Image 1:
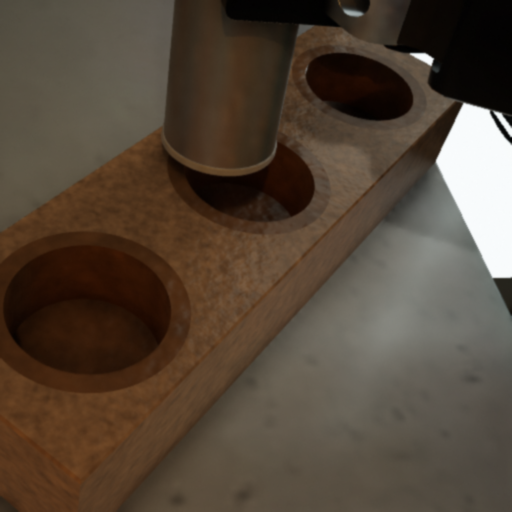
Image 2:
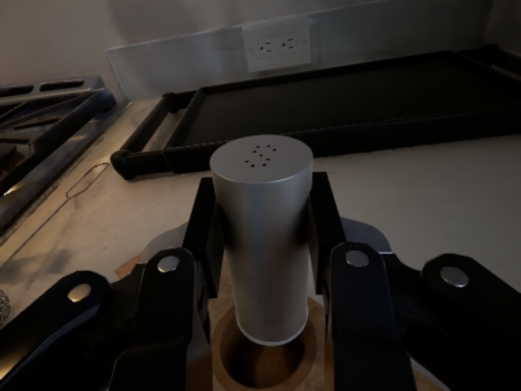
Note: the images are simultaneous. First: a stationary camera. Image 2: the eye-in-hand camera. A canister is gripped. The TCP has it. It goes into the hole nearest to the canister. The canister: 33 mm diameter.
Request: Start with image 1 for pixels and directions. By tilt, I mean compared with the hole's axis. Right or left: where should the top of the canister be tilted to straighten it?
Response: right
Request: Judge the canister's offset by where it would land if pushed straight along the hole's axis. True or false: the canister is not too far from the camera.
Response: False
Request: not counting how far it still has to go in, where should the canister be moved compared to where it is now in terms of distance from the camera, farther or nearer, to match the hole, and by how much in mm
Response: nearer, 2.2 mm
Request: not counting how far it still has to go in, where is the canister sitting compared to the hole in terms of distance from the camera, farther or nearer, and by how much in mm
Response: farther, 2.2 mm
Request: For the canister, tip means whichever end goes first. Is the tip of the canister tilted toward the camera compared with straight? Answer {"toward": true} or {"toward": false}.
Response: {"toward": true}
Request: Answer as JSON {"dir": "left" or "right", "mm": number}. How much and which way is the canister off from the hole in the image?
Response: {"dir": "left", "mm": 11.0}
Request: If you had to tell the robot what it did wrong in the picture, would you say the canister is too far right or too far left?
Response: I'd say it's too far left.
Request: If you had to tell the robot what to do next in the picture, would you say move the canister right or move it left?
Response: I'd say move it right.
